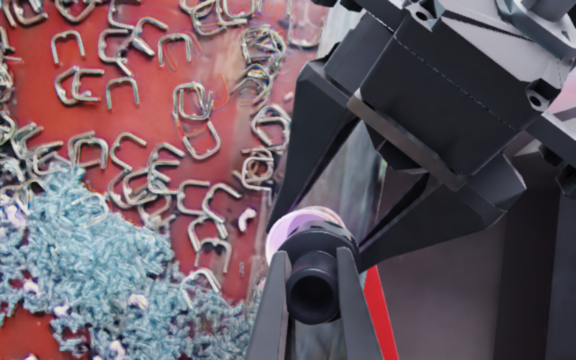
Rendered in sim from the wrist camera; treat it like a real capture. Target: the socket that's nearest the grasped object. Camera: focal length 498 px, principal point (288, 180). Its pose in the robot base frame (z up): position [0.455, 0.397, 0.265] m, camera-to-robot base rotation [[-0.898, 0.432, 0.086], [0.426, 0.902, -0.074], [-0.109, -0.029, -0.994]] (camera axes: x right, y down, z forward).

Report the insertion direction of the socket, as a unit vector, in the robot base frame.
[0.00, 0.00, -1.00]
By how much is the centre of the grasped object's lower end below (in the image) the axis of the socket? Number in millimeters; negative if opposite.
1.1
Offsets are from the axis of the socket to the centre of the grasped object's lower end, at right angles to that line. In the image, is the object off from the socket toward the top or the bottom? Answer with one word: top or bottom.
bottom
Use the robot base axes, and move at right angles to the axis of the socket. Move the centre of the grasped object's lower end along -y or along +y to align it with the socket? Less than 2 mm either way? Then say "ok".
-y
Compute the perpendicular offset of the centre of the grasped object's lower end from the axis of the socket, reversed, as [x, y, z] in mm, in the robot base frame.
[4.7, -3.5, 0.0]
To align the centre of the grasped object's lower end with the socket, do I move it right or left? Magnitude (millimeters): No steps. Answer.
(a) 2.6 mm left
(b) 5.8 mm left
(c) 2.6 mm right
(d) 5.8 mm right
b
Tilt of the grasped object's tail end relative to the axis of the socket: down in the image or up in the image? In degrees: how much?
Down, 3 degrees
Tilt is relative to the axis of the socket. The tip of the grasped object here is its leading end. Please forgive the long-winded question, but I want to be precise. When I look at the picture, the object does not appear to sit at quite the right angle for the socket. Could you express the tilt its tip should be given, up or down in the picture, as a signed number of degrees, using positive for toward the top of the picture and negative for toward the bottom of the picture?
-3°
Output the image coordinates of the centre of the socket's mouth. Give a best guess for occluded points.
(306, 251)
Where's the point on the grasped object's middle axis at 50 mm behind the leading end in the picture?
(312, 294)
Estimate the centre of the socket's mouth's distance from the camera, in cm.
18.7 cm
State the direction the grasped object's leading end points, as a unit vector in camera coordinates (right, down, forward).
[0.11, -0.02, 0.99]
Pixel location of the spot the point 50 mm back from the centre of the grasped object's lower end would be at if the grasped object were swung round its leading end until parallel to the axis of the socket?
(311, 283)
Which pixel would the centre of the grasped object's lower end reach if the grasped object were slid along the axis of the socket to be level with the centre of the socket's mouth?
(322, 254)
